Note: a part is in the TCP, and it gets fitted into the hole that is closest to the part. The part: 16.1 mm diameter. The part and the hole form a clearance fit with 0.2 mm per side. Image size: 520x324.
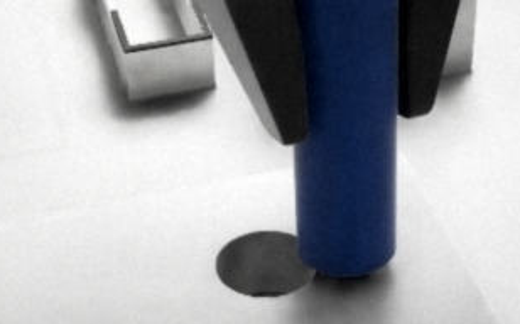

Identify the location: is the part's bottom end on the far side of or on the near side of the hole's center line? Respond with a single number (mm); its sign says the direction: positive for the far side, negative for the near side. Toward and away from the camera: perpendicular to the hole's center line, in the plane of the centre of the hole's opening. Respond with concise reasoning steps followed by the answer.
Lower end at (346, 249), hole at (266, 263)
Gap along the axis ≈ 2.9 mm
Pushed straight in, it lands at (346, 262)
Its miss has a component of 0.6 px to the near side
Scale that way ≈ 3.92 px/mm
Offset = 0.6 / 3.92 = 0.2 mm
Final answer: -0.2
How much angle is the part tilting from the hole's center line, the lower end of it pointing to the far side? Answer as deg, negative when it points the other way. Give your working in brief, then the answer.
If it were straight, the part would be seen about 50° from end-on
It's seen about 54° from end-on
Its top leans 54 - 50 = 4° to the far side, so its lower end points to the near side
Final answer: -4
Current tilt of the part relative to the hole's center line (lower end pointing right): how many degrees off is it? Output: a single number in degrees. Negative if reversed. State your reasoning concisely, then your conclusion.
Lower end at (346, 249)
30 mm back along its center line: (343, 87)
If it were straight, that would be at (348, 95)
The difference has a component of 4.6 px left
At about 6.68 px/mm, that's 4.6 / 6.68 = 0.7 mm
Its top leans asin(0.7 / 30) = 1° that way, so its lower end points right
Final answer: 1
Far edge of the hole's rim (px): (266, 230)
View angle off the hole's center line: 50°
